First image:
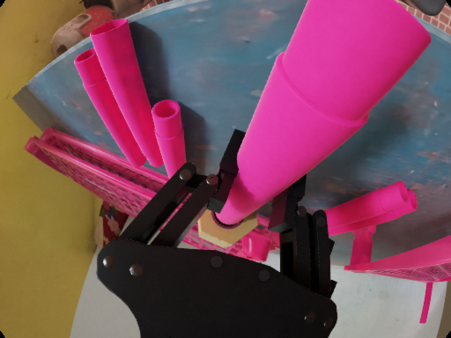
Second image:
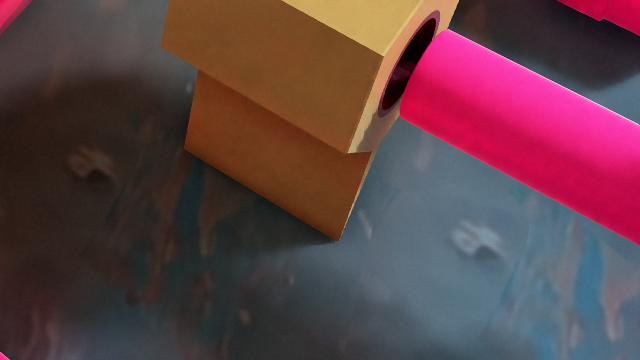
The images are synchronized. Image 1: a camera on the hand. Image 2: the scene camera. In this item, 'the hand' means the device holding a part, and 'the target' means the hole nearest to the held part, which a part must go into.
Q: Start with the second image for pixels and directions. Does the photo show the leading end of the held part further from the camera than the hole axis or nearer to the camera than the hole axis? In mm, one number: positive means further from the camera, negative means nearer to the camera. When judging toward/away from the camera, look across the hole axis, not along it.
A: 0.6
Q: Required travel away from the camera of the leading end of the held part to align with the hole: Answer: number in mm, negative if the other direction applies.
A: -0.6
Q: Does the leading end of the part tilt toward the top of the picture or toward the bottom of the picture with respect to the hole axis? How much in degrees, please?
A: 1° down
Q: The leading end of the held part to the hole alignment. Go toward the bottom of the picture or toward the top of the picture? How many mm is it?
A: 0.2 mm up
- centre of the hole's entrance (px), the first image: [228, 212]
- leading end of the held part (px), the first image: [229, 210]
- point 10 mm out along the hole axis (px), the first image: [230, 209]
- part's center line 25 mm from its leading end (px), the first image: [234, 204]
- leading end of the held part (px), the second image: [424, 73]
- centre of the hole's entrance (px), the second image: [409, 64]
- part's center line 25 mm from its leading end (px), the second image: [510, 118]
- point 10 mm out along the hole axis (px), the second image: [442, 83]
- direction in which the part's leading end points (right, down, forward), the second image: [-0.84, -0.48, 0.26]
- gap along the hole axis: 4.5 mm
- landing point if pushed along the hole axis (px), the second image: [409, 65]
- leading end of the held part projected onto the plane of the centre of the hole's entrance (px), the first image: [228, 211]
